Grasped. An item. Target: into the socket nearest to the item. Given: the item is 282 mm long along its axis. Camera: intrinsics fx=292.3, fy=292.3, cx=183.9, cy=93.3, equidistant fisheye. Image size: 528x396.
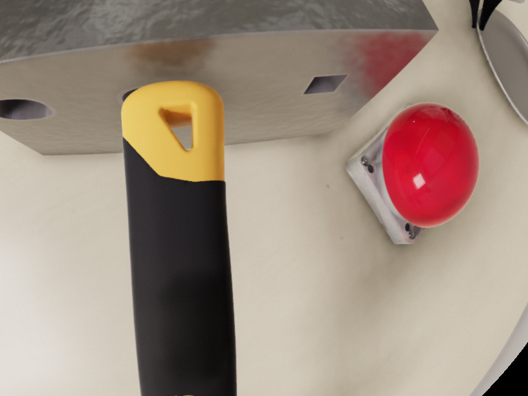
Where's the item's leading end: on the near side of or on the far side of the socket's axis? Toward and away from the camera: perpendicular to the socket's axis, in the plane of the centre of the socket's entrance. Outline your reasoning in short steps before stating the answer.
Leading end at [171, 90], socket at [164, 98]
Gap along the axis ≈ 6.8 mm
Pushed straight in, it lands at [170, 74]
Its miss has a component of 23.6 px to the near side
Scale that way ≈ 1.14 px/mm
Offset = 23.6 / 1.14 = 20.7 mm
Answer: Near side

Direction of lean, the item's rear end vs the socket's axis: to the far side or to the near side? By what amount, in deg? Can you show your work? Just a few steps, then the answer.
If it were straight, the item would be seen about 63° from end-on
It's seen about 64° from end-on
Its rear end leans 64 - 63 = 1° to the far side, so its leading end points to the near side
Answer: 1° to the far side

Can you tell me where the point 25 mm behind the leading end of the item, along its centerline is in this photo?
[175, 157]

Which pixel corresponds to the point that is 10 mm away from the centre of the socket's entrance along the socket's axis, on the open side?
[165, 119]

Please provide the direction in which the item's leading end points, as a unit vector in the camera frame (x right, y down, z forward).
[-0.07, -0.90, 0.43]

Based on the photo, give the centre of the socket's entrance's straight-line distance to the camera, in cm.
12.8 cm

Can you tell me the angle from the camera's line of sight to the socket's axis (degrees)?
65

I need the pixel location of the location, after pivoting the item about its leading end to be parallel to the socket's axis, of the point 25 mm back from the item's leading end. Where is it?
[174, 157]
